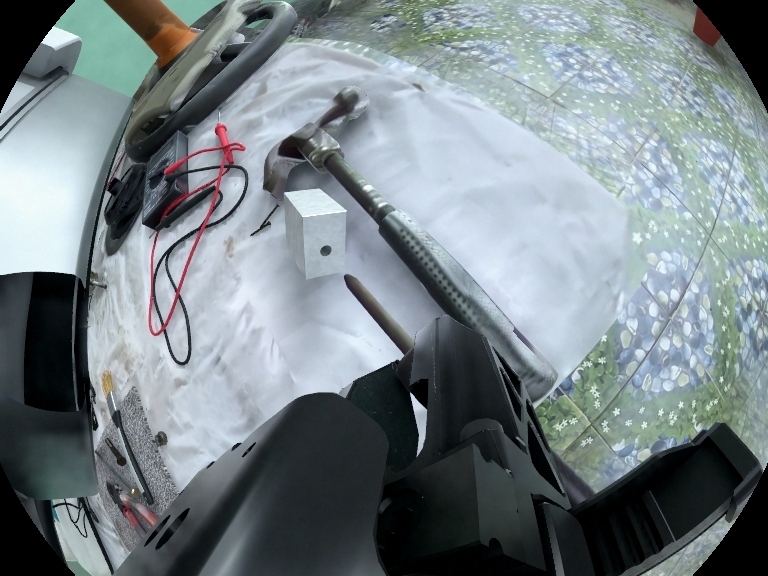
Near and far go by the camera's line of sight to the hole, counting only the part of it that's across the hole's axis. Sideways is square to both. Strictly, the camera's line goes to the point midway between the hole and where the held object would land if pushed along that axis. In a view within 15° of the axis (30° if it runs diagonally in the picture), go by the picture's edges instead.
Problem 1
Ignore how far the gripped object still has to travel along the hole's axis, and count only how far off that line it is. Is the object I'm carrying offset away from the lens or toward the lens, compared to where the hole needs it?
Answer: It's offset toward the lens.
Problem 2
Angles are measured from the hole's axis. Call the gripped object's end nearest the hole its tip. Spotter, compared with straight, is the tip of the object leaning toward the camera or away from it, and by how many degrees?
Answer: Toward the camera, 6°
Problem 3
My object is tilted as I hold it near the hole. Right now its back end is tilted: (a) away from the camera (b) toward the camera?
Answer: a
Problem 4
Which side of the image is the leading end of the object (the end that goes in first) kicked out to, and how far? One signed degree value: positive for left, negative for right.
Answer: 2°
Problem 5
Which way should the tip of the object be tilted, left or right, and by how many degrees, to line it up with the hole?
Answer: Right, 2 degrees
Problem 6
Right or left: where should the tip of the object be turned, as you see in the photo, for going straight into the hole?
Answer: right
